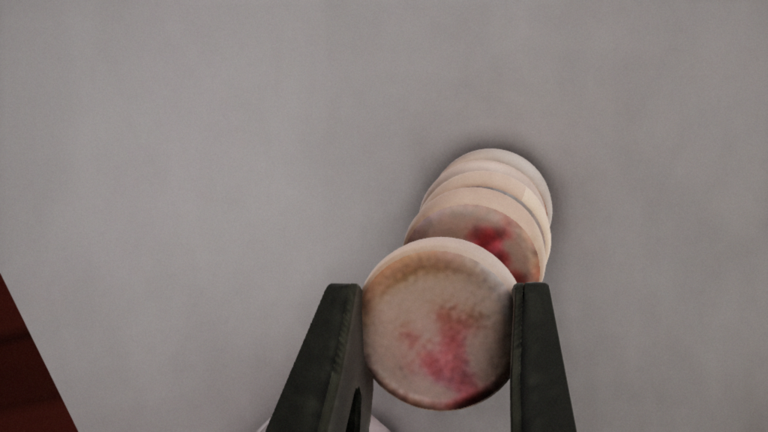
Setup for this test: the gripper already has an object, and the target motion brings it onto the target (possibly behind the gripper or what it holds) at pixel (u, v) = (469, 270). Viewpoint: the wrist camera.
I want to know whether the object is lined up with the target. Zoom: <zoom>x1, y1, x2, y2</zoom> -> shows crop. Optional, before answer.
<zoom>290, 62, 660, 432</zoom>
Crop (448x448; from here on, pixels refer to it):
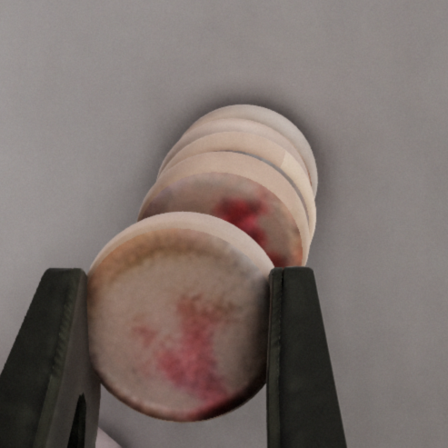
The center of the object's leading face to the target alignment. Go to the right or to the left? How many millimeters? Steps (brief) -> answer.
Leading end at (186, 305), target at (217, 252)
Gap along the axis ≈ 19.8 mm
Pushed straight on, it lands at (204, 245)
Its miss has a component of 14.0 px to the left
Scale that way ≈ 6.69 px/mm
Offset = 14.0 / 6.69 = 2.1 mm
=> Right, 2.1 mm
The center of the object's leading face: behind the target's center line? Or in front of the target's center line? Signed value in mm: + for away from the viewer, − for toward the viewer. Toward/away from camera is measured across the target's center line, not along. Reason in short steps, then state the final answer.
Leading end at (186, 305), target at (217, 252)
Gap along the axis ≈ 19.8 mm
Pushed straight on, it lands at (204, 245)
Its miss has a component of 2.4 px toward the viewer
Scale that way ≈ 6.04 px/mm
Offset = 2.4 / 6.04 = 0.4 mm
=> -0.4
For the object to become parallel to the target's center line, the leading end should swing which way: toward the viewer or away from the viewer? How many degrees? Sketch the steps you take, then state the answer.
If it were straight, the object would be seen about 28° from end-on
It's seen about 17° from end-on
Its back end leans 28 - 17 = 11° toward the viewer, so its leading end points away from the viewer
=> Toward, 11°
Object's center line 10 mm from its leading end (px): (177, 328)
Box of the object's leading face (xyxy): [90, 210, 284, 397]
